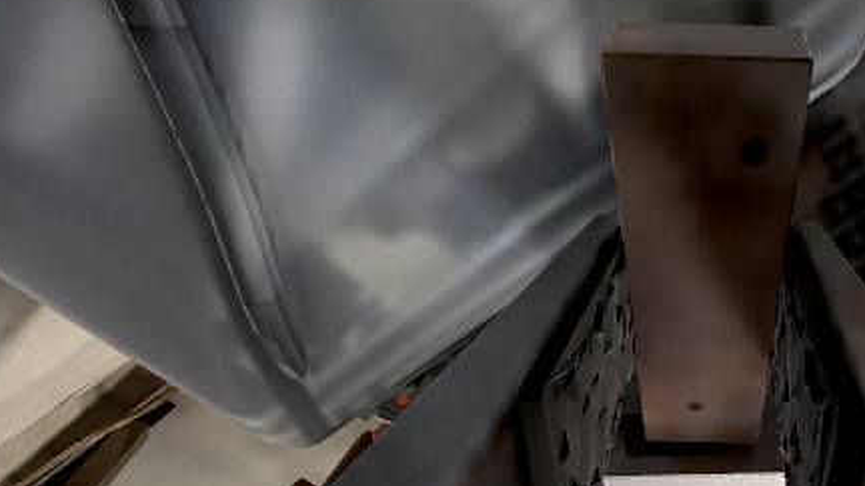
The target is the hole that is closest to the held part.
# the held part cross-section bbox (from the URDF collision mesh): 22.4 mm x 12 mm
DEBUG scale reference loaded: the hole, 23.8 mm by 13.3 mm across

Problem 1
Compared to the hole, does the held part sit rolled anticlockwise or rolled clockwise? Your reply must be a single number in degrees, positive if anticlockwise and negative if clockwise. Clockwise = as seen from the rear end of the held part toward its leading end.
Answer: -1
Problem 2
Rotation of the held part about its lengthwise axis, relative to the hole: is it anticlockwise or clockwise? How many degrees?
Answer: Clockwise, 1 deg
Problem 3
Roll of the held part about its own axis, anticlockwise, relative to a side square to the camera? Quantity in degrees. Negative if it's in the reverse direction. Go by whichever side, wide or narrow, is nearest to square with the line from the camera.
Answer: -1
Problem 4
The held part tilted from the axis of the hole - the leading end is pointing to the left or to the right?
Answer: Left
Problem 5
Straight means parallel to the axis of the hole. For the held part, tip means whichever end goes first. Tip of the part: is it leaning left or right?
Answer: Left.
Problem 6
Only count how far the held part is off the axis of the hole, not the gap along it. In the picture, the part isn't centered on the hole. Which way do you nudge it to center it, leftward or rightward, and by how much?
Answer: Leftward, 8 mm
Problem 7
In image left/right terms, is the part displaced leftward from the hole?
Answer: No
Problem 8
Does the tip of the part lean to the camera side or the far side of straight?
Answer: It leans to the far side, by 10°.
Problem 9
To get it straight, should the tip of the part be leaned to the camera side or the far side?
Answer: Lean it 10° to the camera side.
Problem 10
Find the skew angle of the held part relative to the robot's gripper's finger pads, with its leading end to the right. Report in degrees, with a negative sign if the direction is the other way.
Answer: 0
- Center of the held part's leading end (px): (703, 419)
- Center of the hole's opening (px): (668, 433)
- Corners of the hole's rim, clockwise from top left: (616, 414), (724, 411), (725, 455), (606, 458)
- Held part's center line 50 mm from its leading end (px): (706, 185)
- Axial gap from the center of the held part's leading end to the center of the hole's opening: 0.3 cm
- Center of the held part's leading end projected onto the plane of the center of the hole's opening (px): (703, 430)
